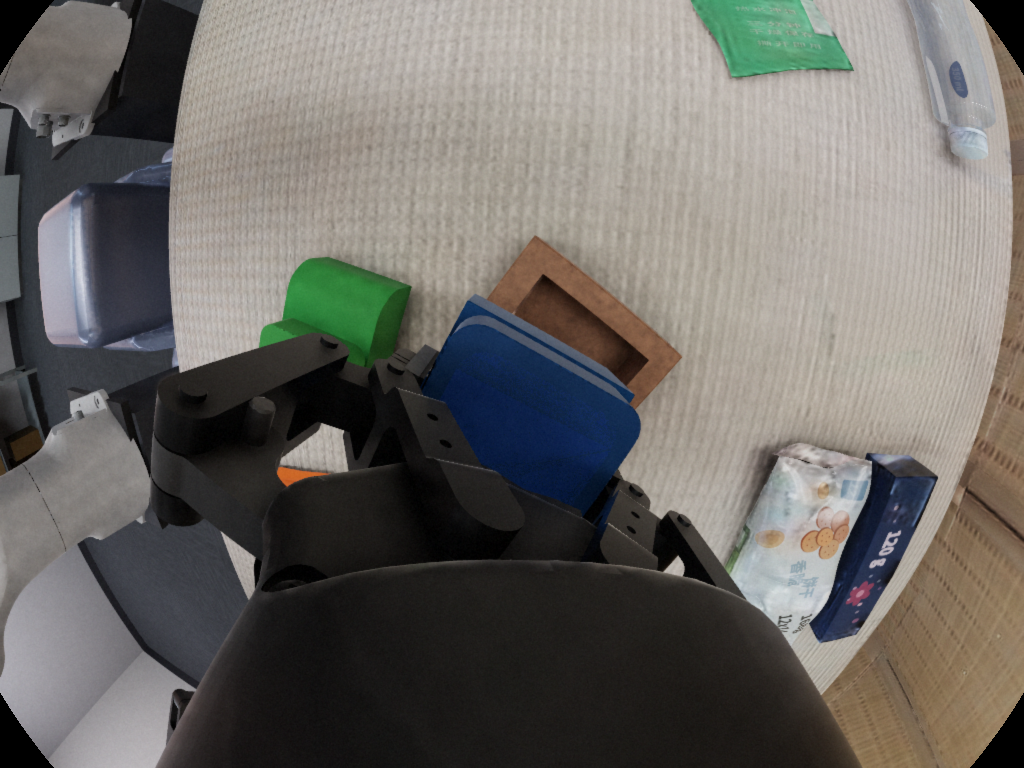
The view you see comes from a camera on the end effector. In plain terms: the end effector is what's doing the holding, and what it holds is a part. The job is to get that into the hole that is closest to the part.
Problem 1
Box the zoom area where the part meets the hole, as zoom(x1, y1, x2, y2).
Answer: zoom(360, 160, 770, 570)
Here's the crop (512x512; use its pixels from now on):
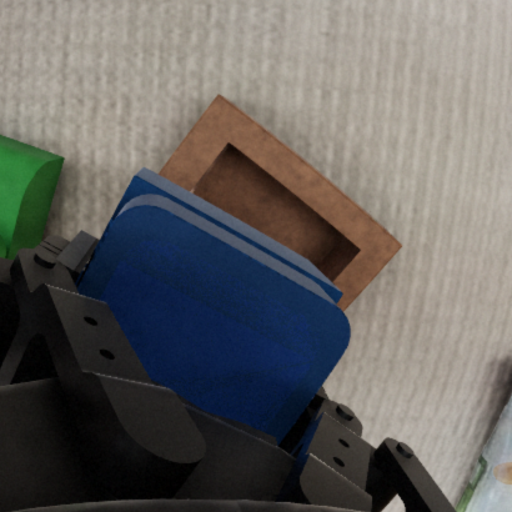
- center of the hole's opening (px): (243, 260)
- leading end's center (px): (181, 295)
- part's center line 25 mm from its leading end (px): (182, 322)
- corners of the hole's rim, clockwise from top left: (228, 141), (361, 250), (254, 366), (129, 271)
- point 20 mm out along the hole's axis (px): (240, 276)
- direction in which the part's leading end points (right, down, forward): [-0.03, -0.27, 0.96]
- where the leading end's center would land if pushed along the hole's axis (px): (195, 268)
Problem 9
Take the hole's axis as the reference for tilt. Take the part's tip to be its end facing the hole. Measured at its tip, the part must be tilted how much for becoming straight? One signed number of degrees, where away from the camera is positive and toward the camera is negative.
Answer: -5°
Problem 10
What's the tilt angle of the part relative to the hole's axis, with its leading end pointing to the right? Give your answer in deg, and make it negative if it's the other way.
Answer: -9
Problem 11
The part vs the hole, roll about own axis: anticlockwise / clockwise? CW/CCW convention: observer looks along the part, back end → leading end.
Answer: anticlockwise
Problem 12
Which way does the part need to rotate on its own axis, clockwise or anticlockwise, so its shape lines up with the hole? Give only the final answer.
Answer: clockwise
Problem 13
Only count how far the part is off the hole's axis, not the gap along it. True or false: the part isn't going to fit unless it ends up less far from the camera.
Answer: True
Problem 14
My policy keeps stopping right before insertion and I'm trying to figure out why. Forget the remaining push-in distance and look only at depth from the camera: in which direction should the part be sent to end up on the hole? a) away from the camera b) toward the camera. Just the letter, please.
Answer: b
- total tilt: 11°
